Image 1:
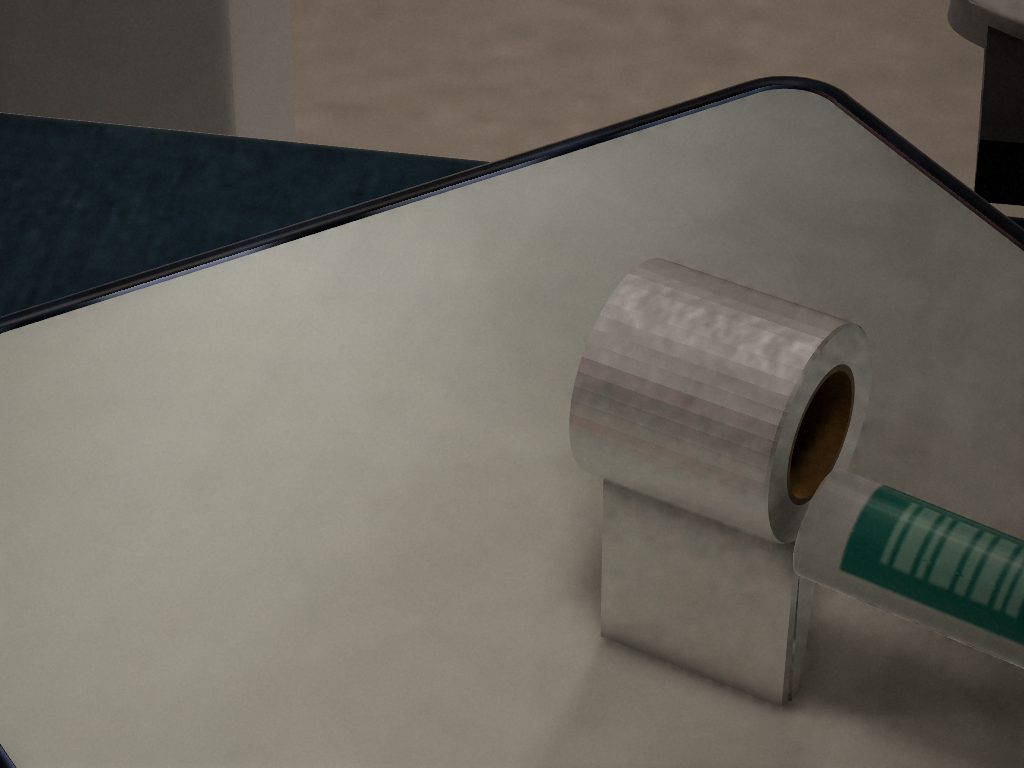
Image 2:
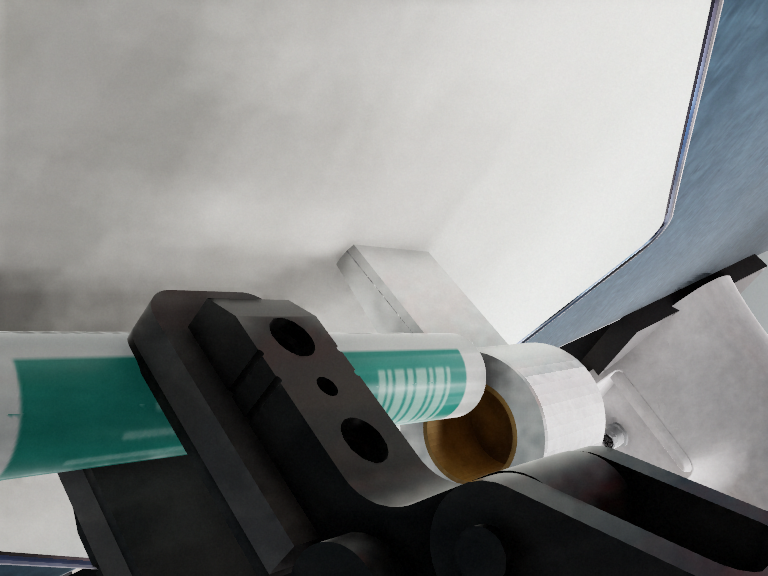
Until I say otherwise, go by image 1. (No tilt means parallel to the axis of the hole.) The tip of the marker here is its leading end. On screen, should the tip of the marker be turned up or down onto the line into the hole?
down

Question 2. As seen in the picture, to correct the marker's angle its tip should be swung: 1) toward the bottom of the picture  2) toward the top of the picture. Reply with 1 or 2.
1

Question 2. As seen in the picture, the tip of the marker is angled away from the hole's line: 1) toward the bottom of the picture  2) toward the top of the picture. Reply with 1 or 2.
2

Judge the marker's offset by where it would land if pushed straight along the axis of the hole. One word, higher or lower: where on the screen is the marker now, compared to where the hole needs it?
lower

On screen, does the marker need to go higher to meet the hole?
Yes

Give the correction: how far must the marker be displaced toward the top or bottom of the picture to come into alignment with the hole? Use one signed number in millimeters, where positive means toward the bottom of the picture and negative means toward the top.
-12.0 mm

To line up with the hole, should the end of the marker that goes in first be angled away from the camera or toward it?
away

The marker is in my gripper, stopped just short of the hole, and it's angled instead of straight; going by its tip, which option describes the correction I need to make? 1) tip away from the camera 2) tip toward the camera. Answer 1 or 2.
1
